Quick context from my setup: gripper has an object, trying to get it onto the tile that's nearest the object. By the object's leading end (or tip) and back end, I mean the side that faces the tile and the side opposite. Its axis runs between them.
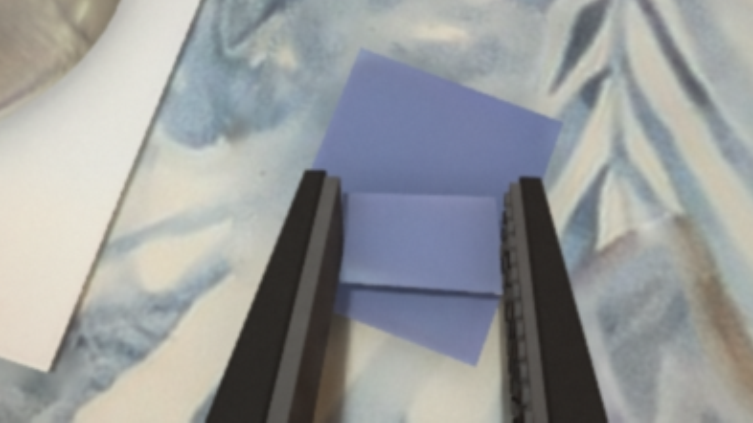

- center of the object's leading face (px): (423, 243)
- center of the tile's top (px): (418, 196)
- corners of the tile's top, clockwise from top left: (360, 47), (565, 114), (486, 372), (260, 284)
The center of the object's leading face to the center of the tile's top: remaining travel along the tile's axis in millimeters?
Can't tell exactly from nearly end-on: roughly 0 to 14 mm. A side view would help.
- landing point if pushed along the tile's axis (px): (424, 249)
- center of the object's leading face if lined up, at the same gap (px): (417, 187)
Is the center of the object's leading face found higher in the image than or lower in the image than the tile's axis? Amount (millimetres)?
lower, 12.5 mm
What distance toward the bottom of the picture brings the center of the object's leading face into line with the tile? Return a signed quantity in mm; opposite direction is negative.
-12.5
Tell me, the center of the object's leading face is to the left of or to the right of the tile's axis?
right
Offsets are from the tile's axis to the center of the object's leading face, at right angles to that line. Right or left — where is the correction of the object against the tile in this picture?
Left
